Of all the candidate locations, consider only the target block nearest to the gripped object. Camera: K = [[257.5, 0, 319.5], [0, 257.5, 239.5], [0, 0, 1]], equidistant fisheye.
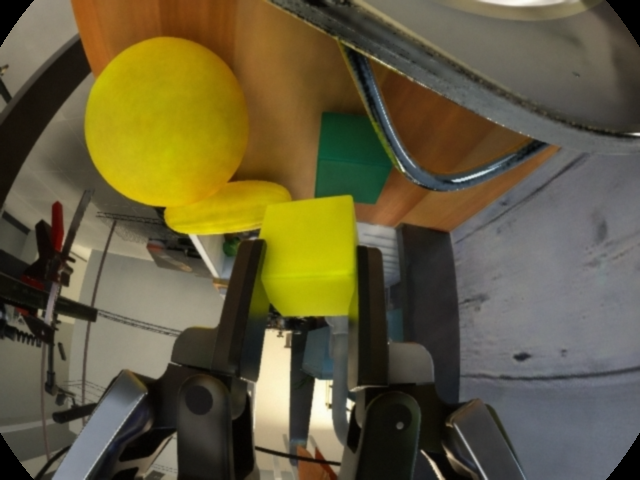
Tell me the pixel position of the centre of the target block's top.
(350, 184)

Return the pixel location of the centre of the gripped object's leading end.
(317, 226)

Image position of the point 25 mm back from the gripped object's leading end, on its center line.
(311, 287)

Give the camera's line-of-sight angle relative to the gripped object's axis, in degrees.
50 degrees

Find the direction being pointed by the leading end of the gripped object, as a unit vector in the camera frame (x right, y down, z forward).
[0.06, -0.79, 0.61]

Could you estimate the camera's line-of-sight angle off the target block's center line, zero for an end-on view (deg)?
54 degrees

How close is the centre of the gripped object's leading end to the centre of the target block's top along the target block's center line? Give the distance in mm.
21.8 mm

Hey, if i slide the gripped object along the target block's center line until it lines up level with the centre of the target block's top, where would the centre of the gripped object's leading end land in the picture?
(320, 179)

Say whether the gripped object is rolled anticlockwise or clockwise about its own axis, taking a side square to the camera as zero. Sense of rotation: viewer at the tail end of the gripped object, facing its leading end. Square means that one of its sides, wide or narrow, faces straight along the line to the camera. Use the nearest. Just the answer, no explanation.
anticlockwise

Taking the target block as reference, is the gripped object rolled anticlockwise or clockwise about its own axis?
anticlockwise

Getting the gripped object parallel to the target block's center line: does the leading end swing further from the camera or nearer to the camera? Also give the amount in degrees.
nearer, 14 degrees

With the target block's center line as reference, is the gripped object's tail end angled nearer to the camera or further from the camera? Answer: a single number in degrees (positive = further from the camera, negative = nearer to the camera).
-14

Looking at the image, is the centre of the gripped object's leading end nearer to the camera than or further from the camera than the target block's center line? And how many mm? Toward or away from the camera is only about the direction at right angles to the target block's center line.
nearer, 2.6 mm

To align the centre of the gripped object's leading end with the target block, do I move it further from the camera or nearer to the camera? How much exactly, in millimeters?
further, 2.6 mm

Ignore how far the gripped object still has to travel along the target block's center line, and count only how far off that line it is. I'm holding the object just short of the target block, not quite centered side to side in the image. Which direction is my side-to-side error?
Leftward.

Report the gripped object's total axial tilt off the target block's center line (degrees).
14 degrees
